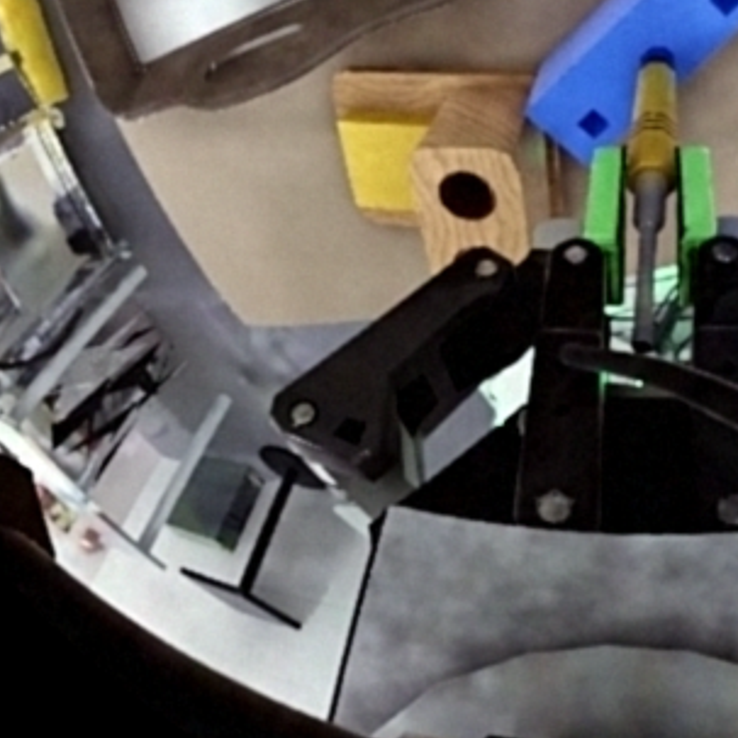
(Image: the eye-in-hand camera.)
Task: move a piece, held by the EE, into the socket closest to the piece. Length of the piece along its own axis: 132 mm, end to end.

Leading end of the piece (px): (657, 70)
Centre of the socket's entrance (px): (658, 64)
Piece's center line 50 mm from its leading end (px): (653, 136)
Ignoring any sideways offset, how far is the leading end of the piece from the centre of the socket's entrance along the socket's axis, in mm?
Hard to tell from this far: about 0 to 13 mm. A closer look would settle it.
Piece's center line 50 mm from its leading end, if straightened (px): (664, 133)
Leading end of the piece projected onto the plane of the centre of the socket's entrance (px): (656, 64)
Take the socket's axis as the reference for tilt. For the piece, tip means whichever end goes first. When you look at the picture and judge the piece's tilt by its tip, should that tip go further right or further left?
The tip should go further left.
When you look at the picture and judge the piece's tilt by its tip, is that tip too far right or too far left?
The tip is too far right.
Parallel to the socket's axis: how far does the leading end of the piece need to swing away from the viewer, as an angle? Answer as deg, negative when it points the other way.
1
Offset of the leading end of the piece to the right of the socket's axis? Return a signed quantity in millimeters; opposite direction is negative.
-0.5
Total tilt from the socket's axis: 4 deg
